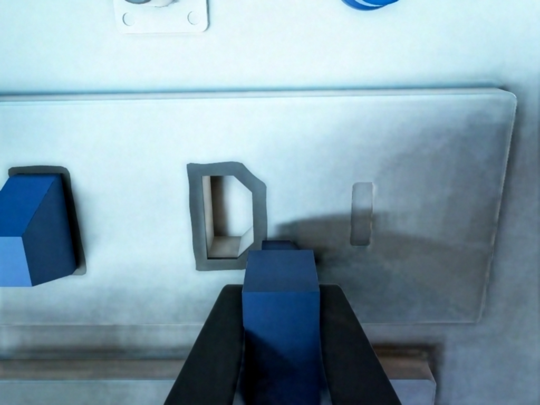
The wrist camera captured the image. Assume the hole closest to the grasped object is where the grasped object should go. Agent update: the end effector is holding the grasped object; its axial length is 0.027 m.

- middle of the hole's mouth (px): (228, 219)
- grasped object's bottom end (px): (281, 277)
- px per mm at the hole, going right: 4.9
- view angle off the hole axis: 23°
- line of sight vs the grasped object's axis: 26°
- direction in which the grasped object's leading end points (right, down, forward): [0.02, -0.29, 0.96]
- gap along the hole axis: 1.4 mm
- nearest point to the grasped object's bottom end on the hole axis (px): (227, 221)
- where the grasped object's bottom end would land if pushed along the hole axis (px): (281, 273)
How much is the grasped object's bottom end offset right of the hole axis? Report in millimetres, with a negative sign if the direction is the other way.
12.1
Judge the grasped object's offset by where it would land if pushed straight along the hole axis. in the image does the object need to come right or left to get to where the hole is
left
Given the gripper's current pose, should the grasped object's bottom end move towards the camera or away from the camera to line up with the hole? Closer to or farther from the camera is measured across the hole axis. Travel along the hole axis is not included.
towards
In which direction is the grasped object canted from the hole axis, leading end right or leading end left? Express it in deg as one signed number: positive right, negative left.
1
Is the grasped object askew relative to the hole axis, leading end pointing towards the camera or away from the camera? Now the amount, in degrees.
4° away
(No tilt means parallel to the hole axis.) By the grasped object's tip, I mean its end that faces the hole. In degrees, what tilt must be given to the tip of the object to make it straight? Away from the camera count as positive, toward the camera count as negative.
-4°
